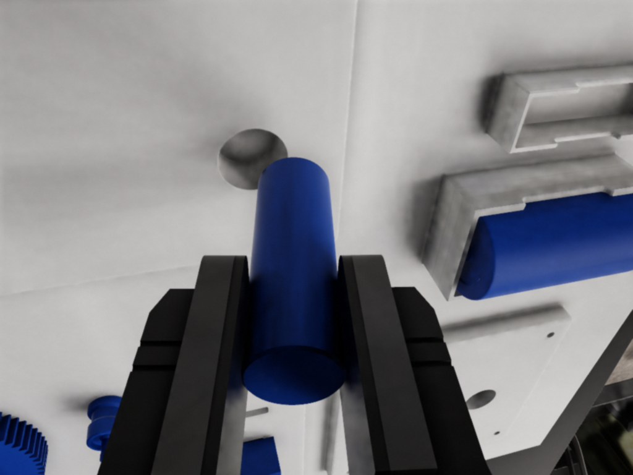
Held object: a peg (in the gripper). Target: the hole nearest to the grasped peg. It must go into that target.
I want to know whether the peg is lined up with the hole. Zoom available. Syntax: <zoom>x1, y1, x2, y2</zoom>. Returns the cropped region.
<zoom>130, 105, 500, 475</zoom>
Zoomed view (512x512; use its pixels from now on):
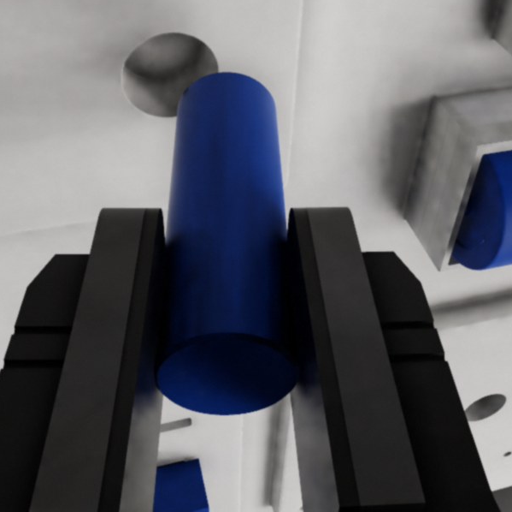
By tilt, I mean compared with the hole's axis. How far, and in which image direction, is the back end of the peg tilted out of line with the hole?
13° to the left
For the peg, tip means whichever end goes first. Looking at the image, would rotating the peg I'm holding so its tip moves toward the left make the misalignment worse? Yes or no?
No
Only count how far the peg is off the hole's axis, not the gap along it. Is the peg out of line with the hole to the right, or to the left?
right
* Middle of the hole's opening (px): (170, 77)
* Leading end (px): (226, 112)
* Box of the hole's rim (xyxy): [122, 33, 217, 117]
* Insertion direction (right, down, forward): [-0.26, -0.63, 0.73]
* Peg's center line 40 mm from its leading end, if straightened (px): (303, 298)
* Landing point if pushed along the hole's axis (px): (210, 71)
